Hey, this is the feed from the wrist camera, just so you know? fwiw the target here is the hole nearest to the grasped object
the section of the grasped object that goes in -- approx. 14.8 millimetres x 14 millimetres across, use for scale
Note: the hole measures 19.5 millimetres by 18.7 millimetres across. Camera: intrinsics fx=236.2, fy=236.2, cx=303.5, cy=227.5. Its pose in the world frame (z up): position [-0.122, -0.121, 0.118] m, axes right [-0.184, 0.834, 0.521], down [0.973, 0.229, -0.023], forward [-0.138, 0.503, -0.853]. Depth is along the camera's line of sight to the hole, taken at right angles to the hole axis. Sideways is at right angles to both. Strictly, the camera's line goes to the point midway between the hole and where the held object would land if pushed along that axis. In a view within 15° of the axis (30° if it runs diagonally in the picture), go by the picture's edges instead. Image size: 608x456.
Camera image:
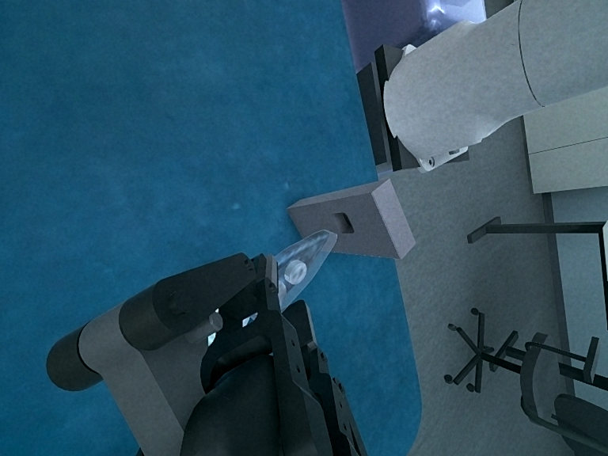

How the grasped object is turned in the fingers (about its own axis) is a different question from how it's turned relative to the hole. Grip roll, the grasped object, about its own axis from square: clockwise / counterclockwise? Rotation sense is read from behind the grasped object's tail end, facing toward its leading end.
Clockwise

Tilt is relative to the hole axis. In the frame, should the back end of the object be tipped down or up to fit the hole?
up

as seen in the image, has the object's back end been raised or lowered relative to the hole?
it's been lowered.

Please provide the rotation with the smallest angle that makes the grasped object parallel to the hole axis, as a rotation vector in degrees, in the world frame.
[1, 1, -4]

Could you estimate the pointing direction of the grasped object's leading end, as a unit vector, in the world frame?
[-0.76, 0.65, -0.03]

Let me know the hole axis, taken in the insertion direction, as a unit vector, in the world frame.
[-0.71, 0.70, 0.00]

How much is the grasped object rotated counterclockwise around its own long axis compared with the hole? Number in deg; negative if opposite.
-25

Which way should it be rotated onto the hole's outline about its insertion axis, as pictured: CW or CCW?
CCW
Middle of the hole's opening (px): (342, 223)
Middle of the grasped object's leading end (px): (331, 232)
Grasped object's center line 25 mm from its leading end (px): (310, 252)
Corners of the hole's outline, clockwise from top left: (330, 213), (345, 212), (355, 233), (340, 233)
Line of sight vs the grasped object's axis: 59 degrees
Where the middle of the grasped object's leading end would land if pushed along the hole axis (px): (343, 223)
